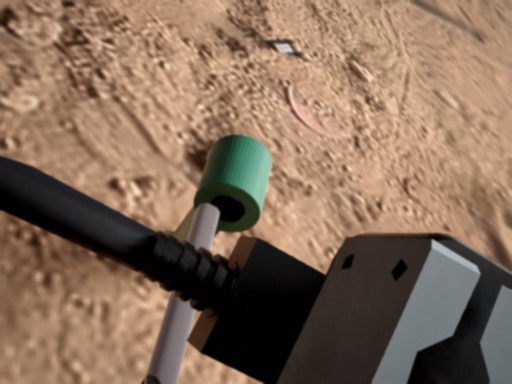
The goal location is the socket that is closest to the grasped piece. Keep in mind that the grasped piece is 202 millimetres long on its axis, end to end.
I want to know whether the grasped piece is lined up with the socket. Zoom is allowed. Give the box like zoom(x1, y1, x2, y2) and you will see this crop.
zoom(160, 160, 290, 290)
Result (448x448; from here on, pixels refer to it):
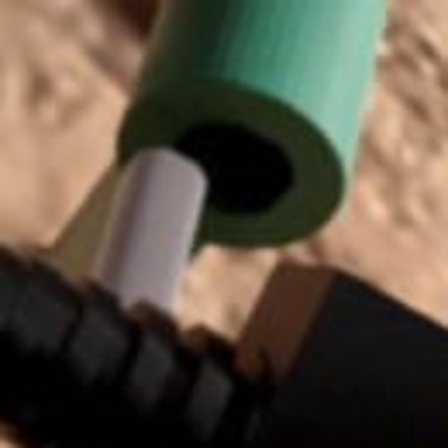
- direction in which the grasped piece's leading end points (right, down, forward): [0.12, -0.64, 0.76]
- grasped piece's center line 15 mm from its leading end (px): [140, 266]
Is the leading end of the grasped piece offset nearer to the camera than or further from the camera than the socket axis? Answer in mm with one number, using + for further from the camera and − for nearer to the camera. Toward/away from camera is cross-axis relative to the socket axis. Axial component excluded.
-3.3
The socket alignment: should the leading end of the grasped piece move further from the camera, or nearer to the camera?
further
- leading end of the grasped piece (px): [164, 179]
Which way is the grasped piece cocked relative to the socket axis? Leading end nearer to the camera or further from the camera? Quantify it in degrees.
further, 4°
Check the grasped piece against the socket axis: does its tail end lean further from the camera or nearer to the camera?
nearer
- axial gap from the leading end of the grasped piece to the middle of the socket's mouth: 7.7 mm
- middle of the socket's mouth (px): [229, 169]
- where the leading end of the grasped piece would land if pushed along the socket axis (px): [178, 135]
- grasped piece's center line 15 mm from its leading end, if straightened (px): [135, 271]
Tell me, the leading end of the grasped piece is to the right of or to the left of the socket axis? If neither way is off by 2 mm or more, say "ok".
left
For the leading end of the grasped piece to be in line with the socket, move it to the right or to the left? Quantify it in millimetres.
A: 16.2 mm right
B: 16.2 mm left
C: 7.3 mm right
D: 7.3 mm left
C
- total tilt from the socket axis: 4°
